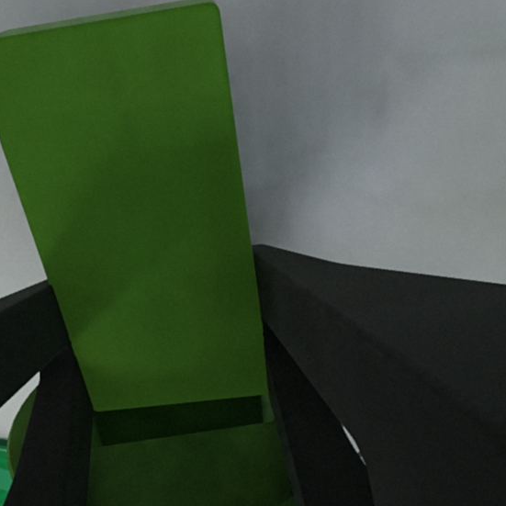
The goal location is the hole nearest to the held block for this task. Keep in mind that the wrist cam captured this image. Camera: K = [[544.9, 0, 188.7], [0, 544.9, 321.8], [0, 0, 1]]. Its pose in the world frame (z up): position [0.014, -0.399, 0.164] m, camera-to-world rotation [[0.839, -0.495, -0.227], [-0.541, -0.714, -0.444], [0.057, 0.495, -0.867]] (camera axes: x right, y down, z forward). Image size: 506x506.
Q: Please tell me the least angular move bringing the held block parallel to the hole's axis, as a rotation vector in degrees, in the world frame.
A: [-3, 1, 0]

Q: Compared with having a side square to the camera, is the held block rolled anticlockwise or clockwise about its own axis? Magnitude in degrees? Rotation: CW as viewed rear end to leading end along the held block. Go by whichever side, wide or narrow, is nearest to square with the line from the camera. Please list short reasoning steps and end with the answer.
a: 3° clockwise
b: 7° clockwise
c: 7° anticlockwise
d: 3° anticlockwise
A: Across its leading end, its midline runs from (98, 386) to (266, 368)
Square to the camera, that would run from (97, 392) to (264, 362)
So it's rolled about 7° clockwise
Answer: b

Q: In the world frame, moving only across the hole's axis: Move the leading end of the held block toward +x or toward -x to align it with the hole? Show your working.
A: Move to the right ≈ -2.6 mm, along [0.90, -0.42, -0.07]
Move away from the viewer ≈ 4.9 mm, along [-0.07, 0.03, -1.00]
x: -2.6 × 0.9 + 4.9 × -0.07 = -2.7 mm
Answer: -x

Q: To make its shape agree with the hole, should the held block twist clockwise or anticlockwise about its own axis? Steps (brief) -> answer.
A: Across its leading end, its midline runs from (98, 386) to (266, 368)
Matched to the hole, that would run from (97, 389) to (265, 365)
So it's rolled about 3° clockwise
Answer: Anticlockwise

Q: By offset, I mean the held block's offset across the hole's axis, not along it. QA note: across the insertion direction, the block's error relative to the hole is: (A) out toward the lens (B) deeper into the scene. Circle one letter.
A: A

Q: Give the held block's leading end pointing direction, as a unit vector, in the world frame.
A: [-0.42, -0.90, -0.06]

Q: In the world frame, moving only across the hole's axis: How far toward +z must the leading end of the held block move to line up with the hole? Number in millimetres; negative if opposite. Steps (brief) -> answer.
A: Move to the right ≈ -2.6 mm, along [0.90, -0.42, -0.07]
Move away from the viewer ≈ 4.9 mm, along [-0.07, 0.03, -1.00]
z: -2.6 × -0.07 + 4.9 × -1.0 = -4.7 mm
Answer: -4.7

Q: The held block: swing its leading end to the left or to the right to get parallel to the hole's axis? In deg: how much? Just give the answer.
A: 0°

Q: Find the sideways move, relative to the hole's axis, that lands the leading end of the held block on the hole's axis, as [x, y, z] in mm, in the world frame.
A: [-2.7, 1.2, -4.7]

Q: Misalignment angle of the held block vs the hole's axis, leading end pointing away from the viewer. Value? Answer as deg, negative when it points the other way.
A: 3

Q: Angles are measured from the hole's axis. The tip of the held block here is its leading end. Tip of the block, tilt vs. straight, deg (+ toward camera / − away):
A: -3°

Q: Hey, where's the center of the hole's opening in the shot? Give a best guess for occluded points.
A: (172, 400)

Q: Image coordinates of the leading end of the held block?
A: (181, 377)

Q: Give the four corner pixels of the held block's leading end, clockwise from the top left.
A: (103, 361), (261, 344), (271, 395), (92, 414)

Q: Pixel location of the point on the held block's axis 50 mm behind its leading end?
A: (128, 83)

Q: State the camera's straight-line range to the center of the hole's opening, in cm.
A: 10.8 cm

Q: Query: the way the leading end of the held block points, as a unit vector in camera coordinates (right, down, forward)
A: [0.13, 0.83, 0.55]

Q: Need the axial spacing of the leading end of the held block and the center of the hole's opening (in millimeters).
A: 8.6 mm

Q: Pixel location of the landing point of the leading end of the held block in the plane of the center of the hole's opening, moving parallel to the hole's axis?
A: (188, 413)

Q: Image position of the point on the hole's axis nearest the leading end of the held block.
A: (165, 365)

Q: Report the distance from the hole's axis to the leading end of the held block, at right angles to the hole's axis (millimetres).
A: 5.5 mm
